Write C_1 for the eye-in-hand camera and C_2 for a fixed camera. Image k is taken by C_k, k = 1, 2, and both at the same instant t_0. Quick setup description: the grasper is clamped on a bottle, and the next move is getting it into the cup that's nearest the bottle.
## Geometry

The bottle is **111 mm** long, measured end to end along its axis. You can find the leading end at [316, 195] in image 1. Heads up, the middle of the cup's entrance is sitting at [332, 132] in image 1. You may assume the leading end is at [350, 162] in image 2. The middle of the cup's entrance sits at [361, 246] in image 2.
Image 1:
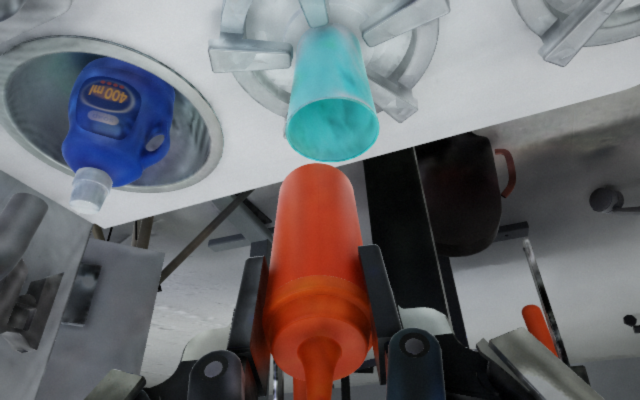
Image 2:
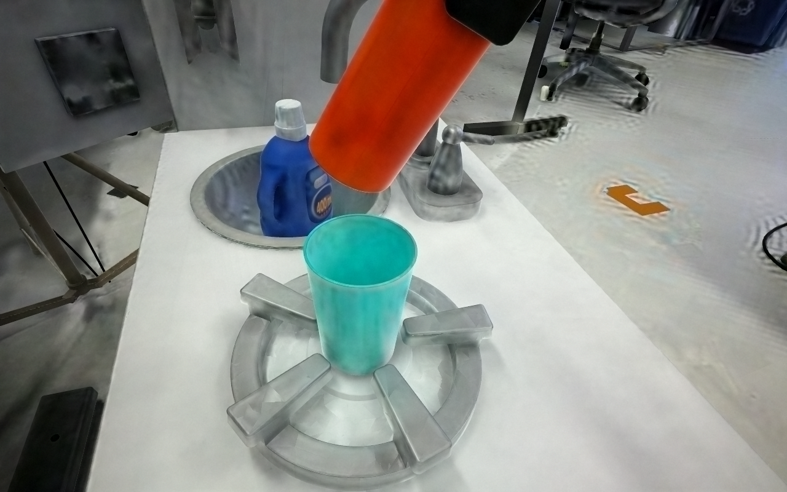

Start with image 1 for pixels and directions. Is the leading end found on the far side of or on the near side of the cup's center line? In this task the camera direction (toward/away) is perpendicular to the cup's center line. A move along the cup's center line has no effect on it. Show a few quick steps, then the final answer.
Image 1: leading end at [316, 195], cup at [332, 132]
Image 2: leading end at [350, 162], cup at [361, 246]
Let g be the gap along the axis, d the offset away from image 1's camera, and s the offset to the right in image 1
s ≈ -9.2 mm
In image 1 it looks 29.5 mm out along the axis: 0.73 g + 0.69 d + 0.02 s = 29.5
In image 2 it looks -5.3 mm across the axis (right is positive): -1.0 d - 0.08 s = -5.3
Solving: g = 35.0 mm, d = 6.0 mm
=> far side

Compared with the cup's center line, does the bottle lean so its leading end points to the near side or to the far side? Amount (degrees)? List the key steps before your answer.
If it were straight, the bottle would be seen about 55° from end-on
It's seen about 29° from end-on
Its rear end leans 55 - 29 = 26° to the near side, so its leading end points to the far side
=> far side, 26°

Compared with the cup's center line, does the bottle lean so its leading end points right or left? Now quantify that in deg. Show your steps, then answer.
Leading end at [316, 195]
50 mm back along its center line: [318, 260]
If it were straight, that would be at [318, 295]
The difference has a component of 2.0 px right
At about 2.53 px/mm, that's 2.0 / 2.53 = 0.8 mm
Its rear end leans asin(0.8 / 50) = 1° that way, so its leading end points left
=> left, 1°

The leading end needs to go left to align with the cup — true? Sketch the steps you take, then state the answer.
Leading end at [316, 195], cup at [332, 132]
Gap along the axis ≈ 35.2 mm
Pushed straight in, it lands at [315, 141]
Its miss has a component of 17.4 px left
Scale that way ≈ 1.91 px/mm
Offset = 17.4 / 1.91 = 9.1 mm
=> no

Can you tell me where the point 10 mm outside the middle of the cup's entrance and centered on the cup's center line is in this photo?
[333, 147]

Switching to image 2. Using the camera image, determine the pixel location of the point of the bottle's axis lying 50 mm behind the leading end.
[419, 44]

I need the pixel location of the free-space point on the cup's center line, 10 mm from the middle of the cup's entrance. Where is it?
[361, 228]

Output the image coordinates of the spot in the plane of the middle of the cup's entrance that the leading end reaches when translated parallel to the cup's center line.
[349, 232]

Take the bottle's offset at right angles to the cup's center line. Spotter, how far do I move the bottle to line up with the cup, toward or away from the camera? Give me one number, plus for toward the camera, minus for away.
+9.7 mm

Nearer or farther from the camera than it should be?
farther
